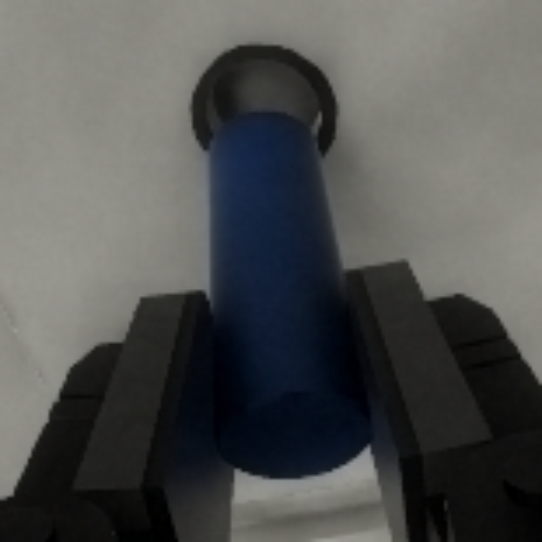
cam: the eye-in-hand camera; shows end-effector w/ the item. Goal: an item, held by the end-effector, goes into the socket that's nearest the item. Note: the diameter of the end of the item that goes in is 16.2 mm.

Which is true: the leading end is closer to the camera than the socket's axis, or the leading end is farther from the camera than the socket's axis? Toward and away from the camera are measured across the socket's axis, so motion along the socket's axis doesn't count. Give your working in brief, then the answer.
Leading end at [263, 154], socket at [262, 114]
Gap along the axis ≈ 4.3 mm
Pushed straight in, it lands at [265, 143]
Its miss has a component of 27.5 px farther from the camera
Scale that way ≈ 6.2 px/mm
Offset = 27.5 / 6.2 = 4.4 mm
Final answer: farther
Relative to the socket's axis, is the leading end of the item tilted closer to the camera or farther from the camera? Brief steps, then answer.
Leading end at [263, 154]
30 mm back along its center line: [280, 305]
If it were straight, that would be at [240, 258]
The difference has a component of 43.1 px farther from the camera
At about 7.28 px/mm, that's 43.1 / 7.28 = 5.9 mm
Its tail end leans asin(5.9 / 30) = 11° that way, so its leading end points closer to the camera
Final answer: closer
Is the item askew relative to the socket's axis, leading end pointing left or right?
left
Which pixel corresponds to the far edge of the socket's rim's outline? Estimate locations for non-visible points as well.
[251, 166]
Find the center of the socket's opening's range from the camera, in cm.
12.3 cm
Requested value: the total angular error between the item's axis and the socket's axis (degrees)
16
